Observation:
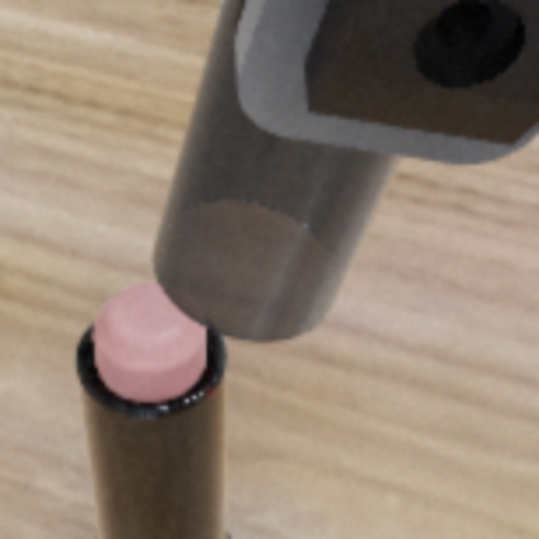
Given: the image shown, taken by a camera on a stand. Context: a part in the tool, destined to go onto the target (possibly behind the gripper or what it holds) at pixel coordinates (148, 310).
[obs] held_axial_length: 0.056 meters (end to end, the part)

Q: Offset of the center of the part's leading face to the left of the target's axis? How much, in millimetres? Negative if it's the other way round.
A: -9.7

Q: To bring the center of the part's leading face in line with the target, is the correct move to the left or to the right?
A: left

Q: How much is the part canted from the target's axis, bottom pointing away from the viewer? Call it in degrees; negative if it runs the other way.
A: 0

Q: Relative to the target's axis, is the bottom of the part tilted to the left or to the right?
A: left

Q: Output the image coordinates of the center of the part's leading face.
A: (246, 268)

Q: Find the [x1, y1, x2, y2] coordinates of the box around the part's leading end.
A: [152, 199, 339, 342]

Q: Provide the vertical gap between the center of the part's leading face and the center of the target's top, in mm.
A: 5.1 mm

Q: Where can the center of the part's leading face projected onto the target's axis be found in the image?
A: (146, 275)

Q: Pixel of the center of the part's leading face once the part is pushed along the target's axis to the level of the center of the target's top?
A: (245, 303)
